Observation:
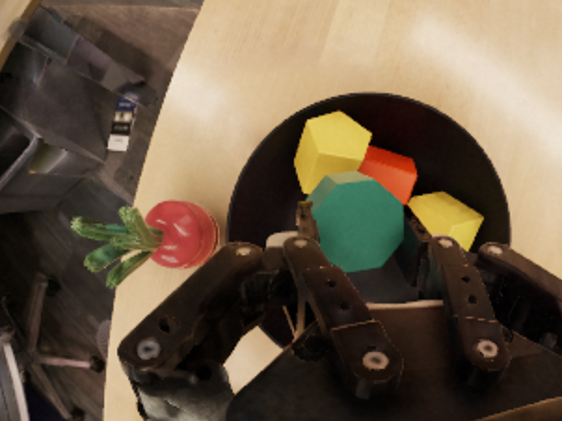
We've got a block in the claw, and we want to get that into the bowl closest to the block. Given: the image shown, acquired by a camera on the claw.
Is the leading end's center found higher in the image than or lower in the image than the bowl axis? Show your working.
Leading end at (344, 209), bowl at (372, 238)
Gap along the axis ≈ 21.1 mm
Pushed straight in, it lands at (344, 210)
Its miss has a component of 28.6 px toward the top of the picture
Scale that way ≈ 1.78 px/mm
Offset = 28.6 / 1.78 = 16.1 mm
Answer: higher
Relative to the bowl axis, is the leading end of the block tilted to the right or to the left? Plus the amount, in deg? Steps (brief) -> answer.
Leading end at (344, 209)
30 mm back along its center line: (356, 223)
If it were straight, that would be at (343, 208)
The difference has a component of 13.1 px to the right
At about 2.38 px/mm, that's 13.1 / 2.38 = 5.5 mm
Its rear end leans asin(5.5 / 30) = 11° that way, so its leading end points to the left
Answer: 11° left
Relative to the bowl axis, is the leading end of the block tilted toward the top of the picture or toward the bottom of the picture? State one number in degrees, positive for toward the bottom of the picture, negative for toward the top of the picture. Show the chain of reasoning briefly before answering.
Leading end at (344, 209)
30 mm back along its center line: (356, 223)
If it were straight, that would be at (343, 208)
The difference has a component of 15.0 px toward the bottom of the picture
At about 2.39 px/mm, that's 15.0 / 2.39 = 6.3 mm
Its rear end leans asin(6.3 / 30) = 12° that way, so its leading end points toward the top of the picture
Answer: -12
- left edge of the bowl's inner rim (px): (229, 237)
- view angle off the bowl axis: 6°
